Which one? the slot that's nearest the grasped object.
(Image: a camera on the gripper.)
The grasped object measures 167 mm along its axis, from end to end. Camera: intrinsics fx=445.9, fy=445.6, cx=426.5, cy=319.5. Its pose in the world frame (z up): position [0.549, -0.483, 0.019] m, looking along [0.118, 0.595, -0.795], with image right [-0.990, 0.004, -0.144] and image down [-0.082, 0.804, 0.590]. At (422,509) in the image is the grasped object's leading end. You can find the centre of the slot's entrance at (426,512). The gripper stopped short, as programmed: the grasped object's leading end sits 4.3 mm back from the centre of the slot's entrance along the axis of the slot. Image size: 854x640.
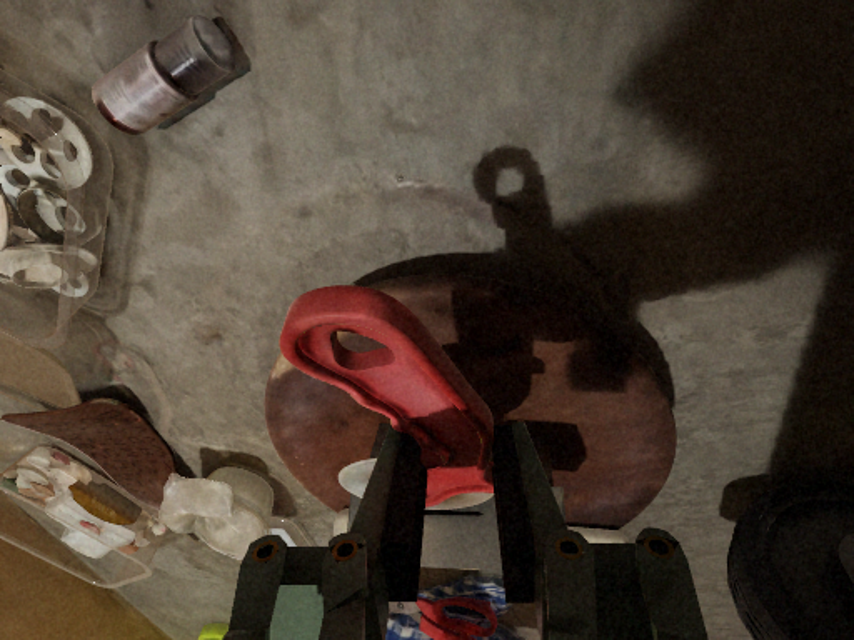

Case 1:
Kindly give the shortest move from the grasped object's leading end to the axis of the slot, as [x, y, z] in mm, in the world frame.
[-1.6, 0.6, 1.0]
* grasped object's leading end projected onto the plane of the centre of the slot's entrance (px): (423,509)

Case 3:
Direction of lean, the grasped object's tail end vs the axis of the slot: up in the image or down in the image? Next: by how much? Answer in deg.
up, 15°

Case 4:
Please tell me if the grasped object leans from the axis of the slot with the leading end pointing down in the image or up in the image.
down

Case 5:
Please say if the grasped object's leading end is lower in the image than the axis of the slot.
no

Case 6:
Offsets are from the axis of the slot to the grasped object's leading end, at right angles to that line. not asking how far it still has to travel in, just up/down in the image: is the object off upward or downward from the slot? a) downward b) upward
b

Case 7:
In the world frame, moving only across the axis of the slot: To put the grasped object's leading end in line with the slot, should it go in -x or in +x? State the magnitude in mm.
-x, 1.6 mm
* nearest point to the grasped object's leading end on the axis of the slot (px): (425,512)
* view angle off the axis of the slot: 5°
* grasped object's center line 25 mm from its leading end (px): (418,494)

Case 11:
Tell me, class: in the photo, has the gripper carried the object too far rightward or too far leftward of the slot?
It has carried it too far leftward.

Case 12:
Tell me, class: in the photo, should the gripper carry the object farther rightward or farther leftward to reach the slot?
It should carry it farther rightward.

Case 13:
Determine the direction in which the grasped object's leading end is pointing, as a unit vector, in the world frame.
[-0.03, 0.96, -0.28]
